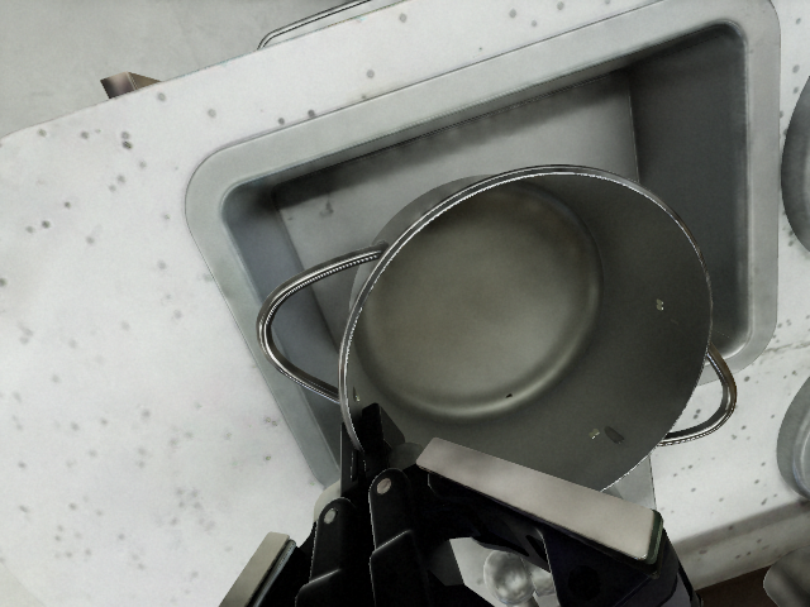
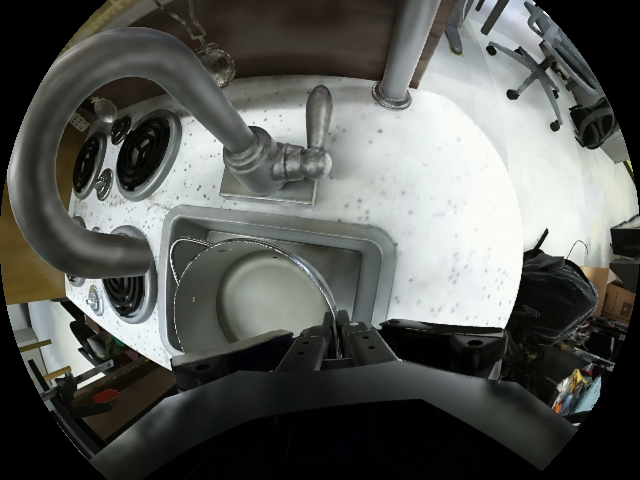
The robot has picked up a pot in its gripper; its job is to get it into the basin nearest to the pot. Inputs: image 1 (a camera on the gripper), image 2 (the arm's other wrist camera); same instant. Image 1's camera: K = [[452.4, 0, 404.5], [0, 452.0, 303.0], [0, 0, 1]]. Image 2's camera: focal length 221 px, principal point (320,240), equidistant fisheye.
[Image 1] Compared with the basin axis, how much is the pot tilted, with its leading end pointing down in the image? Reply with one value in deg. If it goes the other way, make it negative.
+0.8
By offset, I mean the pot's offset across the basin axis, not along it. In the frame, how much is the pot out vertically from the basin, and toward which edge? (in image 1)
9 mm, toward the bottom edge
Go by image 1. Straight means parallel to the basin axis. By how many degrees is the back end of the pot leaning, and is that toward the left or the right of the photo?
3.1°, toward the right.
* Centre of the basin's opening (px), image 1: (519,282)
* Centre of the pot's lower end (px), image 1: (477,306)
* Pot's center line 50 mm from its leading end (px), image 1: (522,355)
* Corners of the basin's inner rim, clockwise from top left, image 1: (211,194), (747,13), (752,349), (348,485)
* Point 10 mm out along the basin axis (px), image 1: (527,289)
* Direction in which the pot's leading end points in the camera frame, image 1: [-0.17, -0.34, 0.93]
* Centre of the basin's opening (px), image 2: (251,308)
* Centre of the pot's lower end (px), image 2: (272,312)
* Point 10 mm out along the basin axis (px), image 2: (247,311)
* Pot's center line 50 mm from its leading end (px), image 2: (250,330)
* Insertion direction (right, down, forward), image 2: [0.07, 0.03, 1.00]
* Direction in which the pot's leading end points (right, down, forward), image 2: [0.13, 0.04, 0.99]
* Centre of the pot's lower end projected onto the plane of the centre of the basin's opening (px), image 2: (274,310)
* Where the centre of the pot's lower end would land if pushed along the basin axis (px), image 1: (474,302)
